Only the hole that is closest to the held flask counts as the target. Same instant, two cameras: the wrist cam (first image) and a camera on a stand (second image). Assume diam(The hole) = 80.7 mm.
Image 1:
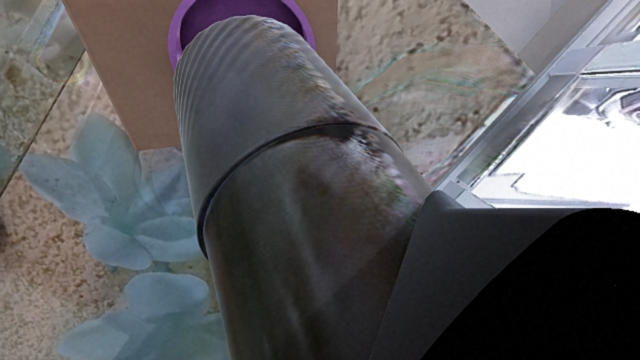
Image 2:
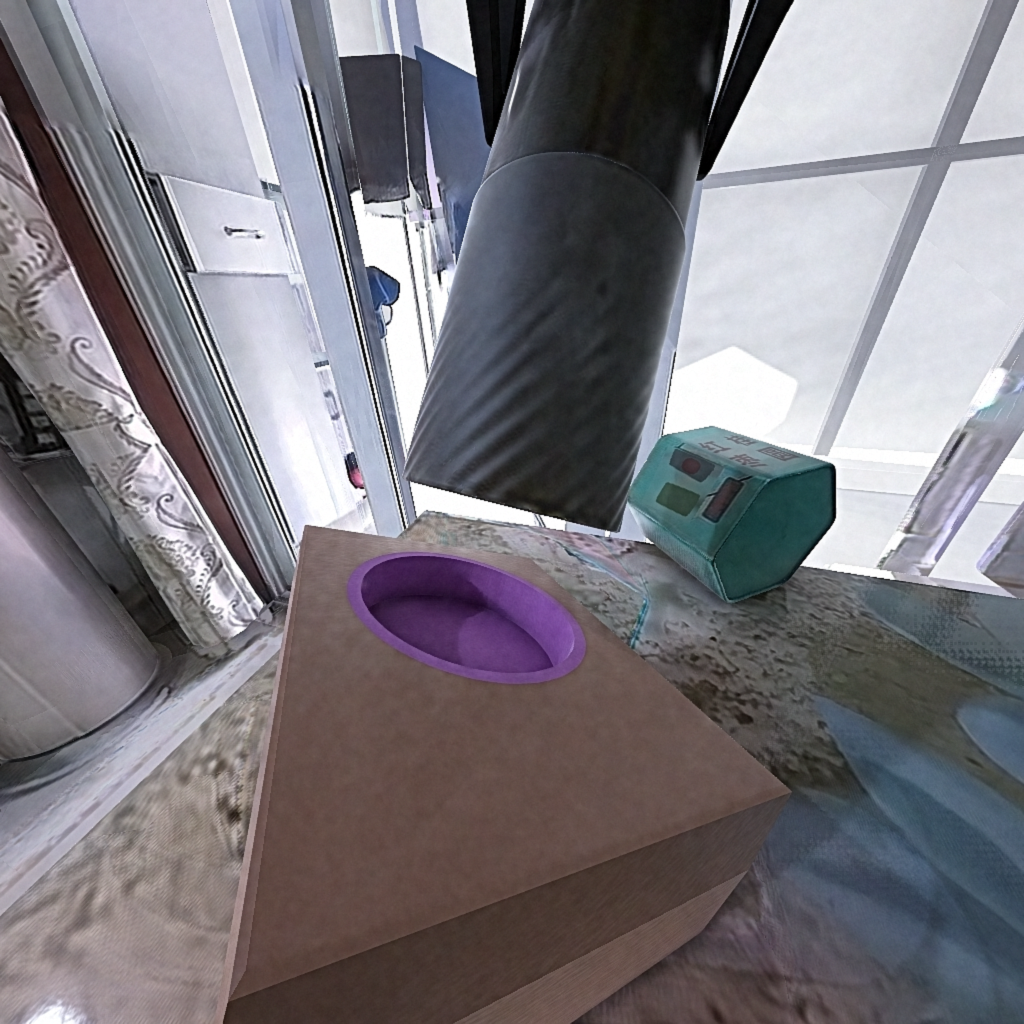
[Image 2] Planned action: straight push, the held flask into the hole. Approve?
No. Tilt the held flask's tail end 4° to the right and 10° nearer to the camera, pivoting on its leading end. Move the held flask 2 mm to the left and 3 mm nearer to the camera. Then push it straight in.
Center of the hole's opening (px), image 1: (246, 59)
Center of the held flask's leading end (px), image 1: (252, 93)
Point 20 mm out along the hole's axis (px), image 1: (247, 72)
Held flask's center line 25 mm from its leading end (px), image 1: (263, 116)
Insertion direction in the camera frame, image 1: [-0.20, -0.66, 0.72]
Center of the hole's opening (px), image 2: (472, 601)
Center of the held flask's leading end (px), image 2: (510, 506)
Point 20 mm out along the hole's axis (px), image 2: (488, 552)
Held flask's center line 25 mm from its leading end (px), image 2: (526, 440)
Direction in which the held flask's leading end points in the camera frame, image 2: [-0.24, 0.97, 0.02]
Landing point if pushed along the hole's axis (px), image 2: (480, 599)
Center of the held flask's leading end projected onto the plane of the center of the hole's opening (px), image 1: (249, 64)
